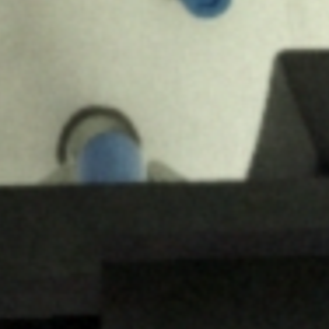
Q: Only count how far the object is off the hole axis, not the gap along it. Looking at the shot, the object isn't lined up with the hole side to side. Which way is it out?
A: Right
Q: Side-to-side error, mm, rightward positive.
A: 2.6 mm
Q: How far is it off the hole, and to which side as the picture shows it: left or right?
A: 2.6 mm to the right
